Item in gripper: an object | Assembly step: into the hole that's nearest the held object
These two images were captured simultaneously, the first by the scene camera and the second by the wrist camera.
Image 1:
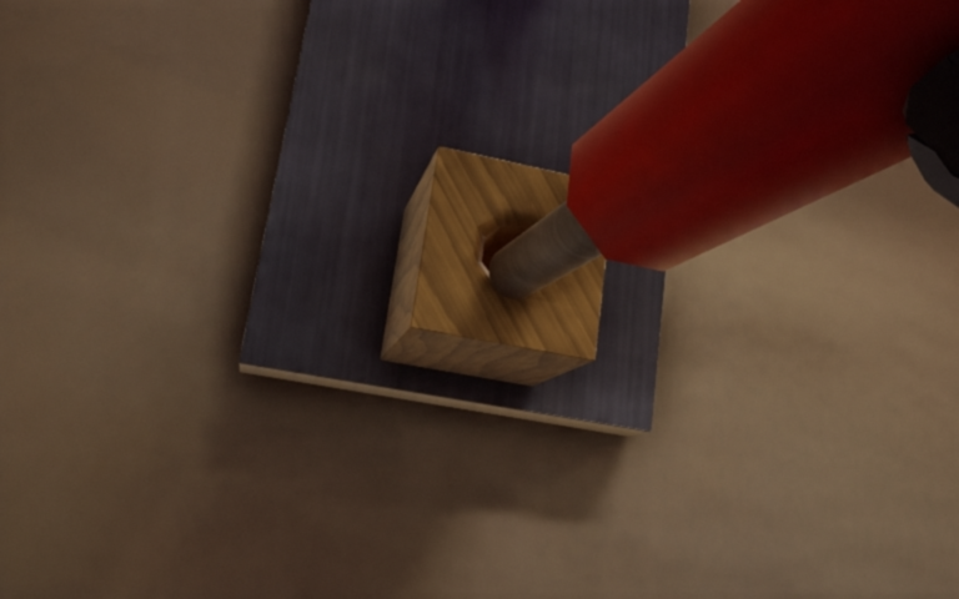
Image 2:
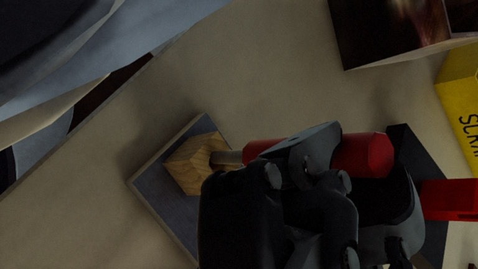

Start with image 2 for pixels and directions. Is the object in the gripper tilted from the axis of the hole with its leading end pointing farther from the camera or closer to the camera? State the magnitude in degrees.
Farther, 3.8°

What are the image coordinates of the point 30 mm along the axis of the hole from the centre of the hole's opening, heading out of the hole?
x=247, y=158

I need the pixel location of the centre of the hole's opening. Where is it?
x=216, y=162

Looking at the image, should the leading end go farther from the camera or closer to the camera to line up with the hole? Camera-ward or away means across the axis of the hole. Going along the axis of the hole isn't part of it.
Farther

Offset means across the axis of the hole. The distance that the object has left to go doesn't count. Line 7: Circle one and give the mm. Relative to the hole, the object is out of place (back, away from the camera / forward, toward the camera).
Forward, toward the camera, 1.8 mm

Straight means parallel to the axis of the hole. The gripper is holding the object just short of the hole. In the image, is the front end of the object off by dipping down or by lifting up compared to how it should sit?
up

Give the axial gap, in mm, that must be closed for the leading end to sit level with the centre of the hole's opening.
1.0 mm

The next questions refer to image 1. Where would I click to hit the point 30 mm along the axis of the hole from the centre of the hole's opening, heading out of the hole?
x=580, y=193

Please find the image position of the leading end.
x=513, y=273

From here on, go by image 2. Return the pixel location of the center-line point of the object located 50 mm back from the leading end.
x=265, y=156

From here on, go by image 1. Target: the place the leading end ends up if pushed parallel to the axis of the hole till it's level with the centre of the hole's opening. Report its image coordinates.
x=511, y=275

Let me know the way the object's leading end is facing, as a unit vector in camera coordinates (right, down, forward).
[-0.33, 0.21, 0.92]

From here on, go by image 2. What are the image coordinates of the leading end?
x=214, y=157

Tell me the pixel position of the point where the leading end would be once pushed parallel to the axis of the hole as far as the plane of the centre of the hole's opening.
x=214, y=157

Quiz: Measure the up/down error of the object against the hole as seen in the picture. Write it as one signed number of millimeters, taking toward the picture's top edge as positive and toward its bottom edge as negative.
+3.4 mm

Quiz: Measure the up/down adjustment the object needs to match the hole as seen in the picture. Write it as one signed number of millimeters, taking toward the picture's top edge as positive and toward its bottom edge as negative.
-3.4 mm

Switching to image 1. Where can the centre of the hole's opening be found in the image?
x=516, y=252

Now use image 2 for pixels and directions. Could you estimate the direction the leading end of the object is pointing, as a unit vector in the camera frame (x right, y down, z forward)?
[-0.60, 0.06, 0.80]

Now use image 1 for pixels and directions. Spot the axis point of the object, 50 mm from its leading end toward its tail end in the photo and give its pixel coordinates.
x=680, y=165

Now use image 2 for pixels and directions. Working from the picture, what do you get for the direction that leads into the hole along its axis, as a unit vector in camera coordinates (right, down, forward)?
[-0.64, 0.13, 0.75]

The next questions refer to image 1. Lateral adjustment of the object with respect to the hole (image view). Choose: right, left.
Right

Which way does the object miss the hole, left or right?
left
